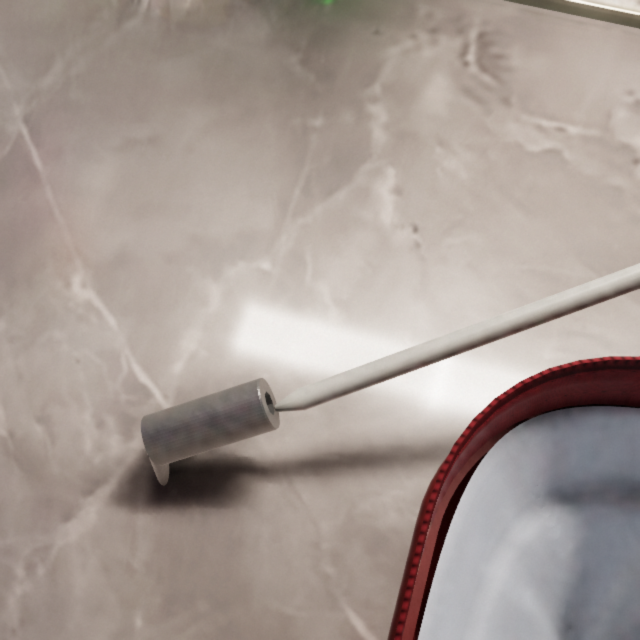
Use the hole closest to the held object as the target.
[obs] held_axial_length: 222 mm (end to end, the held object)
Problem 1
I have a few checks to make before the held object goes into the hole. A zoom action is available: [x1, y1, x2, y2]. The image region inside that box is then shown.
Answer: [240, 370, 340, 470]
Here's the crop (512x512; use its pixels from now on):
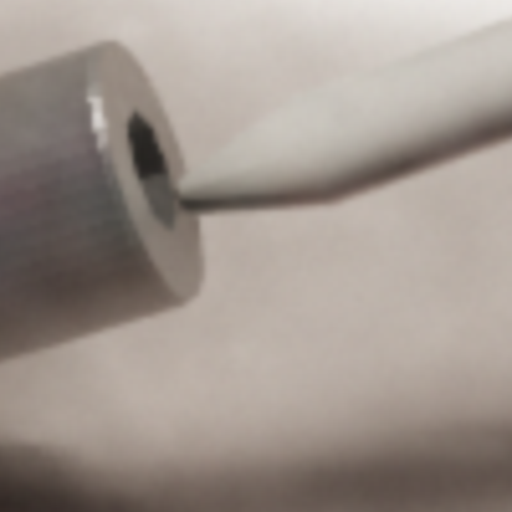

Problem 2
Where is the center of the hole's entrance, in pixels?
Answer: x=152, y=170

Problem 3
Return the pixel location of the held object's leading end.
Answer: x=180, y=199

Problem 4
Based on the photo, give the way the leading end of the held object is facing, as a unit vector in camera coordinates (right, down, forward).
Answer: [-0.93, 0.35, 0.13]

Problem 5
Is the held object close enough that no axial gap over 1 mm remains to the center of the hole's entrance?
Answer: Yes

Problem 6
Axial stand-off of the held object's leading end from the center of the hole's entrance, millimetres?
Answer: 0 mm

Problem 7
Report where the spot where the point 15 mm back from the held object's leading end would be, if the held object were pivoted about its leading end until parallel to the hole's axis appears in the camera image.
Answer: x=432, y=119

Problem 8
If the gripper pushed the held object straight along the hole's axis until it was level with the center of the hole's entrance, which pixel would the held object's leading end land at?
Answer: x=178, y=200

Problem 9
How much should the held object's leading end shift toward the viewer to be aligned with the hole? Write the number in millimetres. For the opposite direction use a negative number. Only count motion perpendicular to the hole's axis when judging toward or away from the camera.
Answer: 4

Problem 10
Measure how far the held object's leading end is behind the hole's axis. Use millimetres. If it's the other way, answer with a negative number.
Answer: 4

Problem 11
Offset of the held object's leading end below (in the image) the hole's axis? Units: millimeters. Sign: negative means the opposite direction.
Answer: 2

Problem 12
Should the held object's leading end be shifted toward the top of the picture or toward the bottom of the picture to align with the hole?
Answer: Up
